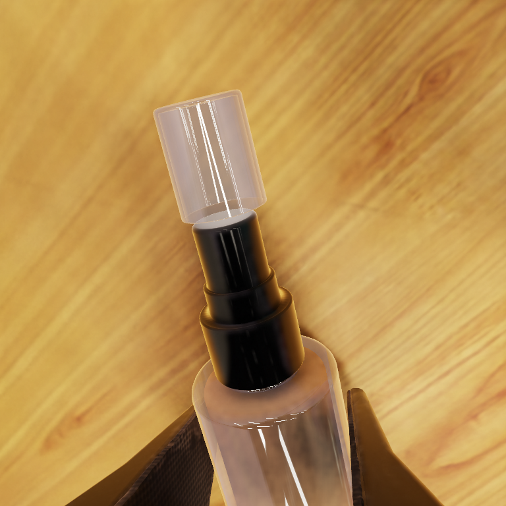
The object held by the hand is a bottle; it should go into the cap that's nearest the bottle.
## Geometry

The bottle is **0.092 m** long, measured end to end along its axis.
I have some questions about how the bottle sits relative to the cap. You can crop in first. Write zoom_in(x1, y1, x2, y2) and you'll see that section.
zoom_in(80, 110, 370, 400)
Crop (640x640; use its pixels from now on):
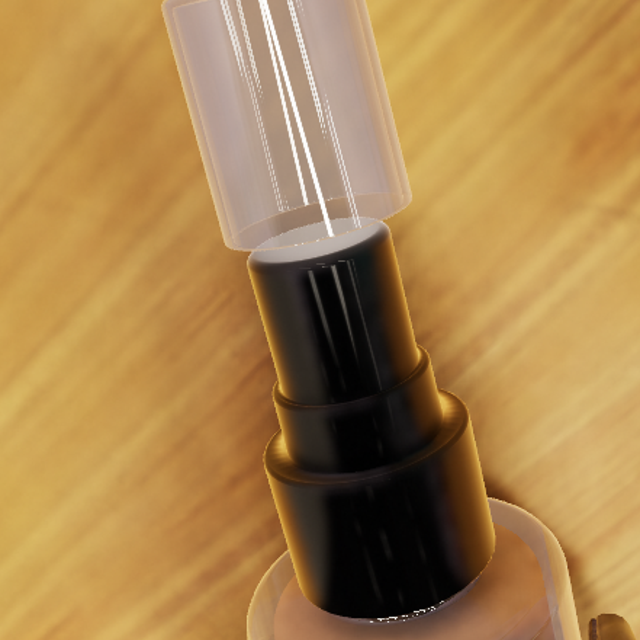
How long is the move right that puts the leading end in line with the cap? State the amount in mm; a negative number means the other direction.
1
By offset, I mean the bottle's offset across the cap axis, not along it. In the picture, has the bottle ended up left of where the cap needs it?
Yes
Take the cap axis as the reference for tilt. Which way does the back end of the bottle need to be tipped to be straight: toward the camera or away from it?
The back end needs to be tipped toward the camera.
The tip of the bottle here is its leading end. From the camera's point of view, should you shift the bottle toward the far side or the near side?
The far side
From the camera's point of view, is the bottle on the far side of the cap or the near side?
The near side
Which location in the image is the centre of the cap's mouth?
x=318, y=219
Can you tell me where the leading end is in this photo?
x=316, y=238
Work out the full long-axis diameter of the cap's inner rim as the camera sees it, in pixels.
175 px
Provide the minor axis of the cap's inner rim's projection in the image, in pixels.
35 px
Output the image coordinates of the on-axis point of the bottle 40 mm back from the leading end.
x=401, y=574
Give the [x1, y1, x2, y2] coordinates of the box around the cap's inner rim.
[233, 193, 403, 248]
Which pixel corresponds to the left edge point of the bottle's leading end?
x=244, y=256
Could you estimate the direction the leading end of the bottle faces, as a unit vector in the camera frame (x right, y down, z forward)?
[-0.22, -0.92, -0.33]
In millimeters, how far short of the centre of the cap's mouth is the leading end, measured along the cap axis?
1 mm
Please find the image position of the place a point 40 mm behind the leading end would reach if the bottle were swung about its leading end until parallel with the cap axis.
x=403, y=580
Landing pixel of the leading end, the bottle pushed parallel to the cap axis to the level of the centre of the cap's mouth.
x=312, y=225
